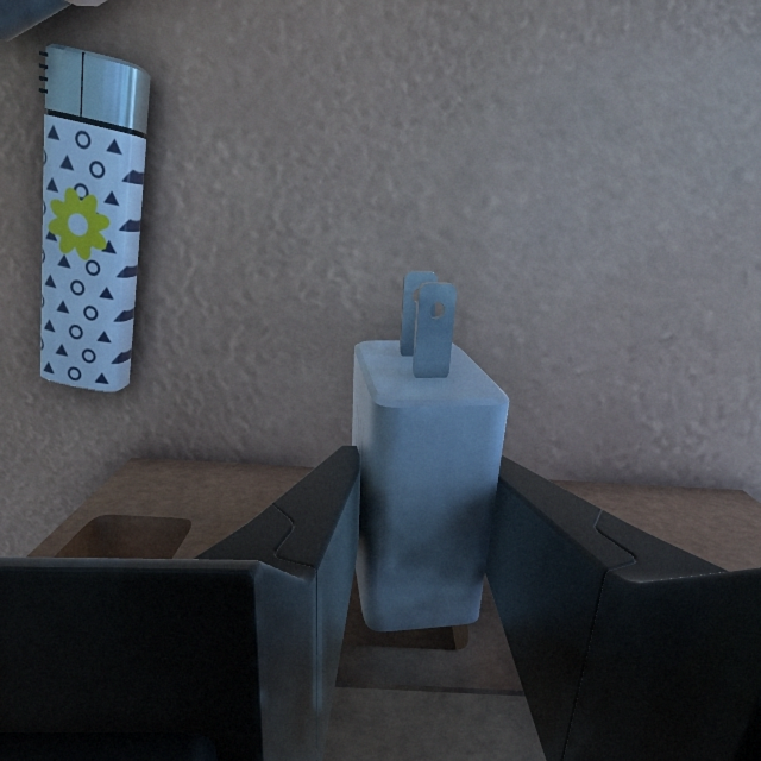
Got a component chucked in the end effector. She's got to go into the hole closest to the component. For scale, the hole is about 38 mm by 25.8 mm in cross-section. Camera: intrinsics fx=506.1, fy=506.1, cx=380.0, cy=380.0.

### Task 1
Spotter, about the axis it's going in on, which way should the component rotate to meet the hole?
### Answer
Clockwise
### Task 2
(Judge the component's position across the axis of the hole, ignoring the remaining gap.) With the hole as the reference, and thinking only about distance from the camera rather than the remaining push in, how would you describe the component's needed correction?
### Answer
Closer to the camera
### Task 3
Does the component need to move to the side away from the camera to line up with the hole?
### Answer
No
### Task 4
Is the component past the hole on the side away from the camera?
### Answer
Yes
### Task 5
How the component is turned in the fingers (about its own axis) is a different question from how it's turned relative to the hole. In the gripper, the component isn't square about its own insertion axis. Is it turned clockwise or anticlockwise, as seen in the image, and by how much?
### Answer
anticlockwise, 7°
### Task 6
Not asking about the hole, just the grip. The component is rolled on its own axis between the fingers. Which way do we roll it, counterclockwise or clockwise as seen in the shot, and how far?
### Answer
Clockwise, 7°
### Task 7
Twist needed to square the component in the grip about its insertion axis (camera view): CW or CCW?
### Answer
CW
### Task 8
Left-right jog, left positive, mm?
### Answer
1.1 mm
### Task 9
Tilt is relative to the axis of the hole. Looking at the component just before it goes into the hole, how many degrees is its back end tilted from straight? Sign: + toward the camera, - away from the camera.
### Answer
+3°
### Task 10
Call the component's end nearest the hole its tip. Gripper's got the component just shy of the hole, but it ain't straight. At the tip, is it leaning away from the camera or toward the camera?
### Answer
Away
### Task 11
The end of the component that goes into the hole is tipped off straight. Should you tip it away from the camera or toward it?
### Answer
toward
